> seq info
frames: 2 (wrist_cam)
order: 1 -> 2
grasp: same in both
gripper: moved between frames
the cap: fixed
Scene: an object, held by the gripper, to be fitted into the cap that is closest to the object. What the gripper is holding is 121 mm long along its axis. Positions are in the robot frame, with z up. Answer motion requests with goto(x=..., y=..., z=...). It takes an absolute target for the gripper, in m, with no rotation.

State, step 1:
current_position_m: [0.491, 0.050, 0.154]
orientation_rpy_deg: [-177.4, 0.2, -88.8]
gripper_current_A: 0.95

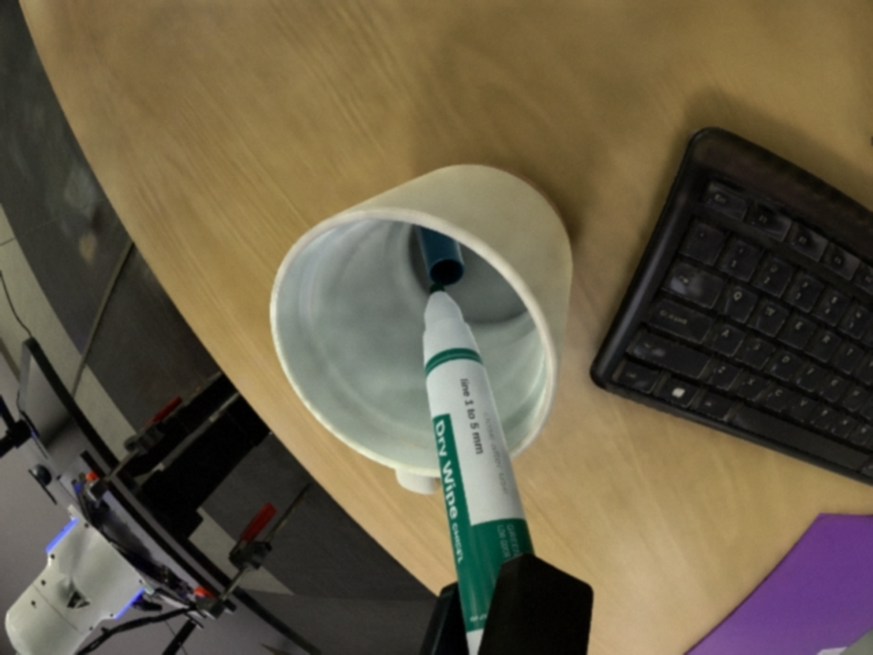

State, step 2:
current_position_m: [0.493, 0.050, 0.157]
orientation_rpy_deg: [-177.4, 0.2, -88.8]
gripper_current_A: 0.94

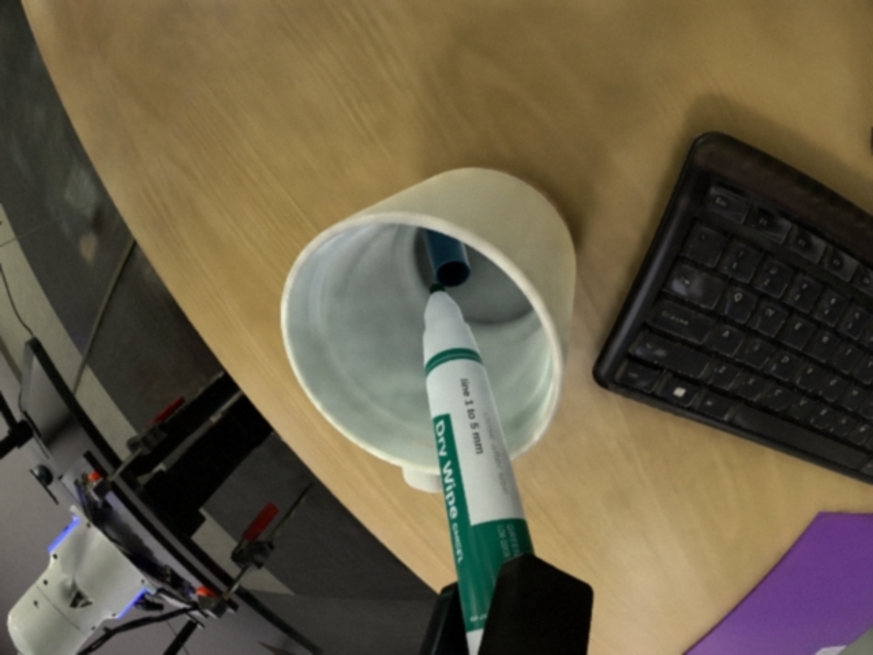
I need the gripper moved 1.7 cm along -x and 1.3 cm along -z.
goto(x=0.476, y=0.050, z=0.144)

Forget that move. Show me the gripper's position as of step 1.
[0.491, 0.050, 0.154]
